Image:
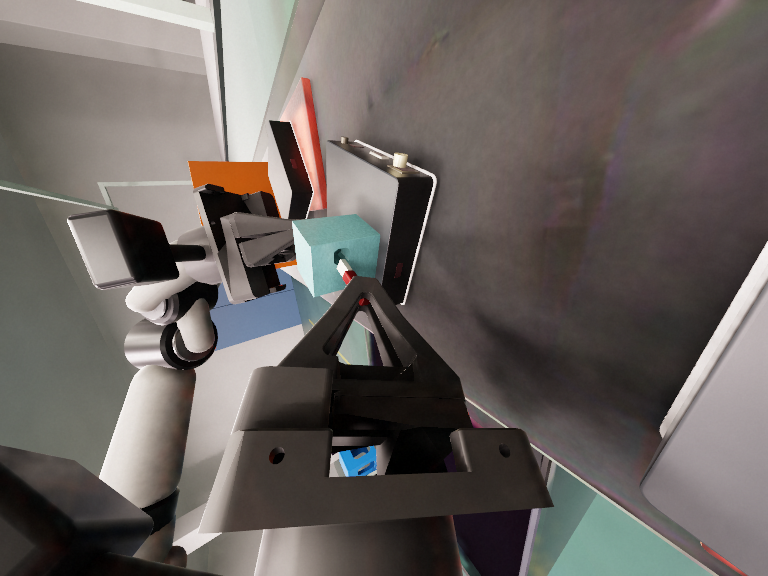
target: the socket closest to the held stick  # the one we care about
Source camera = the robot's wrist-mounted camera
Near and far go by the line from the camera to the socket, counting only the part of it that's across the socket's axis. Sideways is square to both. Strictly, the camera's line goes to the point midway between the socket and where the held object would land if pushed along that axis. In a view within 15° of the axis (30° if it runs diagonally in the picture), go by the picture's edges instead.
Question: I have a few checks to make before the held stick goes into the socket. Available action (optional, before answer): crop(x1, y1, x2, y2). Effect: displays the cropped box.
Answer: crop(300, 220, 400, 320)
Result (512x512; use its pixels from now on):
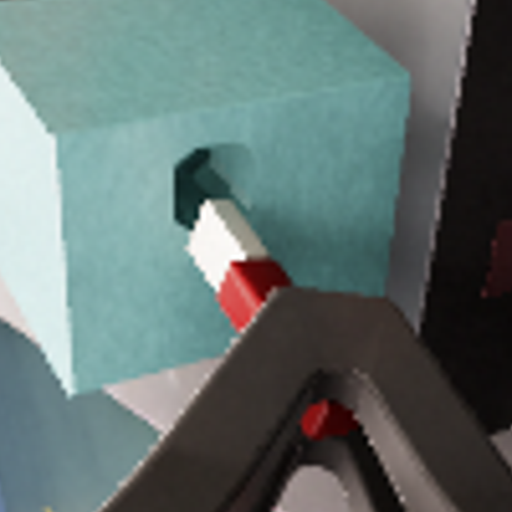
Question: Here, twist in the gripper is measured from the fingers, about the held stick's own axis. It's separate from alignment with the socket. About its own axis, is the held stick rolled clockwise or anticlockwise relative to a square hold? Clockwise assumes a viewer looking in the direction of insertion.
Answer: Clockwise
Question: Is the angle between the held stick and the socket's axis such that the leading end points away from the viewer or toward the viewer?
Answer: Toward
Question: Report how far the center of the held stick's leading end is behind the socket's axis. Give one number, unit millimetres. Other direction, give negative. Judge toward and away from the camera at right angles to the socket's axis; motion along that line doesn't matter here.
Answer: +2.9
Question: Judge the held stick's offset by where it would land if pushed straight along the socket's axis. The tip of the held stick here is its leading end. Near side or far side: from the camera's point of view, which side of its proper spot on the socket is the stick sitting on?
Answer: Far side
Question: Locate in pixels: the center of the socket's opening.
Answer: (214, 187)
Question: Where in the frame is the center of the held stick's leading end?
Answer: (208, 223)
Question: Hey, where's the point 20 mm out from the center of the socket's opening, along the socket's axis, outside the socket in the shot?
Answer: (287, 275)
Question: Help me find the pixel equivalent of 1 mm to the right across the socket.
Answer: 8.1
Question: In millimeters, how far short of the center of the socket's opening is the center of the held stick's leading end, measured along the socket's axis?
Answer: 1.2 mm
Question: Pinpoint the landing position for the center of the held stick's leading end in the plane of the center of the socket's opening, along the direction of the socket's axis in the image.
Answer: (204, 218)
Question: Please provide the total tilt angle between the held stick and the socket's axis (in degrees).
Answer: 10.0°
